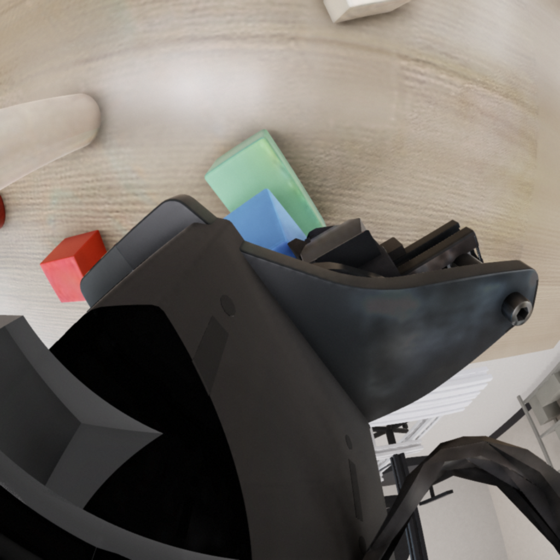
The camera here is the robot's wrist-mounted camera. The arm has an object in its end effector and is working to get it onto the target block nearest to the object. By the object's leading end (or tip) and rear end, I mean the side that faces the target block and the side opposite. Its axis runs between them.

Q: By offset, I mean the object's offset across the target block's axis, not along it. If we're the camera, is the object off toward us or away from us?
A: away from us
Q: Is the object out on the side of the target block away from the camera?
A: Yes
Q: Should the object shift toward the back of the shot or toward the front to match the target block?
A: Toward the front
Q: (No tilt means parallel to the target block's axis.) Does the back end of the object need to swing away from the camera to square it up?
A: No
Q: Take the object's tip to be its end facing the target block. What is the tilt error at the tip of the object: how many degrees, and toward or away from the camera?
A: 9° toward the camera
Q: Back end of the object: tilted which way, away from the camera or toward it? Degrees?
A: Away from the camera, 9°
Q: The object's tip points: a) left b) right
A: a
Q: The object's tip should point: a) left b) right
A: b
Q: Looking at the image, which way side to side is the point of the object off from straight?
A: Left
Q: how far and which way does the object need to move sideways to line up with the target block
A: 1.9 mm left
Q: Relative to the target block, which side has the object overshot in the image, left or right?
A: Right
